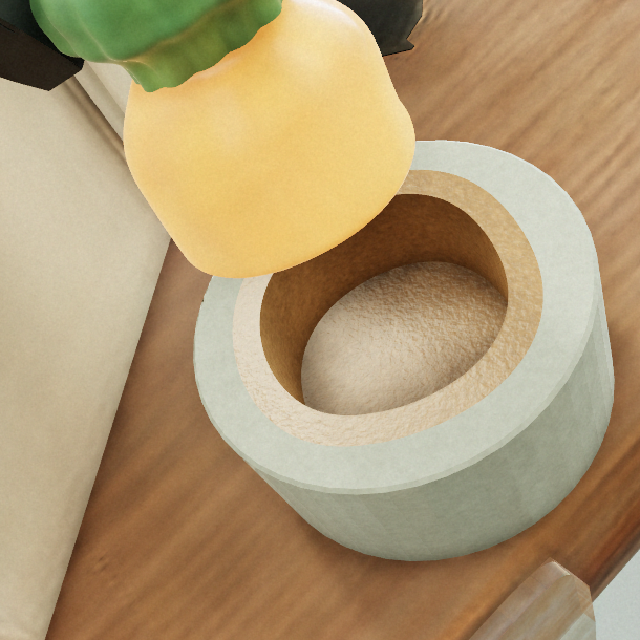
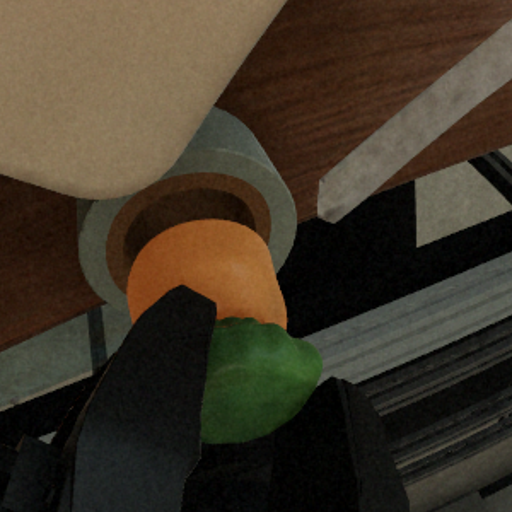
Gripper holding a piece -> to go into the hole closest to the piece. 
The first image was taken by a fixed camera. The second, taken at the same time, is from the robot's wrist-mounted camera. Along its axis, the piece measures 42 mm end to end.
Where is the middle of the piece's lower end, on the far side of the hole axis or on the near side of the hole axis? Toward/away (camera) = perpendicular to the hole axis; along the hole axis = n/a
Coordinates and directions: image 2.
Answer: near side
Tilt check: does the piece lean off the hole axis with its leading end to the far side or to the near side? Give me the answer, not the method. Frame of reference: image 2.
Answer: far side
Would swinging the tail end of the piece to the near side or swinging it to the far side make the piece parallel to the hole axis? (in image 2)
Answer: far side
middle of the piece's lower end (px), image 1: (294, 179)
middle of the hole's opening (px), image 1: (377, 298)
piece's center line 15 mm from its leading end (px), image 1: (245, 96)
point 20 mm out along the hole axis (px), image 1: (336, 221)
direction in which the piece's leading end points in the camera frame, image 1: [0.45, 0.56, 0.69]
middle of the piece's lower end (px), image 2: (201, 285)
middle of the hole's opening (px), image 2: (191, 247)
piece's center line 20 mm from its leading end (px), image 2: (219, 335)
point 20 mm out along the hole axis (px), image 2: (206, 294)
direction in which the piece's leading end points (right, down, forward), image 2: [-0.23, -0.62, 0.75]
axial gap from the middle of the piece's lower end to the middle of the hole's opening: 23.9 mm
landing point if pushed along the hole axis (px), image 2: (184, 228)
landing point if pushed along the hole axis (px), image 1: (347, 275)
